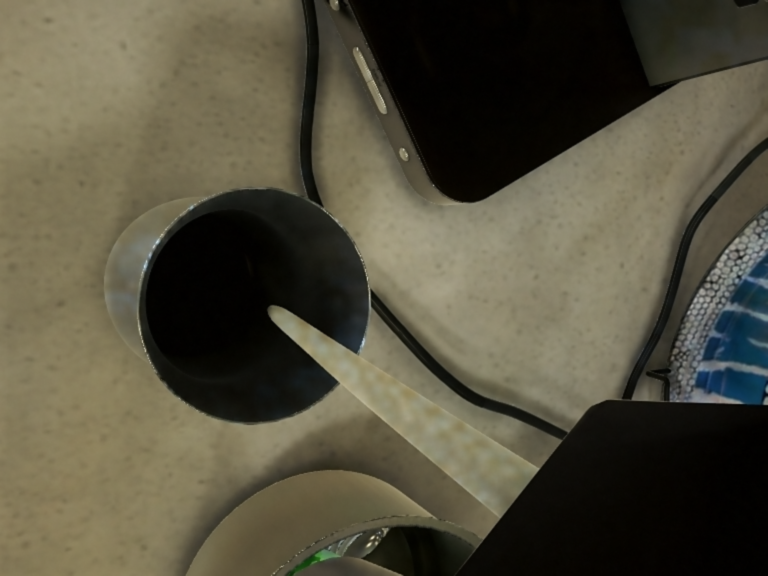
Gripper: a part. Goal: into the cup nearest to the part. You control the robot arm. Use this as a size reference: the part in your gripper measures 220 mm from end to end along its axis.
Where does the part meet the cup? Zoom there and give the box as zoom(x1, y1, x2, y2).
zoom(30, 60, 430, 460)
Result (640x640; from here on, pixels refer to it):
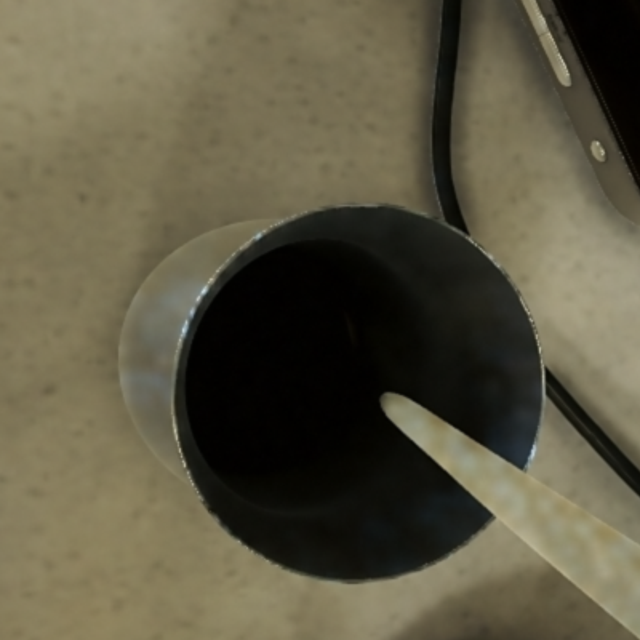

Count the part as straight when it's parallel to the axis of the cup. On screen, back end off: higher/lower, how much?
Lower, 3°

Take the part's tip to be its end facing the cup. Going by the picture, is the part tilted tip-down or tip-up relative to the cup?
tip-up

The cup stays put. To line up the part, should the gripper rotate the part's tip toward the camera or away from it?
Rotate the tip 6° toward the camera.

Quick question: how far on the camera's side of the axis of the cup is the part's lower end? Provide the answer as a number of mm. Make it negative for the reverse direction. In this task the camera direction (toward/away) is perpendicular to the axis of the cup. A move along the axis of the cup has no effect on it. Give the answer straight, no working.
0.2
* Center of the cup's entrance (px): (370, 394)
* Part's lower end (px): (385, 399)
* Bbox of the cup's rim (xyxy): [175, 206, 542, 577]
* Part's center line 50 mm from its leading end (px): (432, 433)
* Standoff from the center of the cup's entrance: 12.2 mm
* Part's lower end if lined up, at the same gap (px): (386, 399)
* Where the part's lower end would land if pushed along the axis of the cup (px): (370, 394)
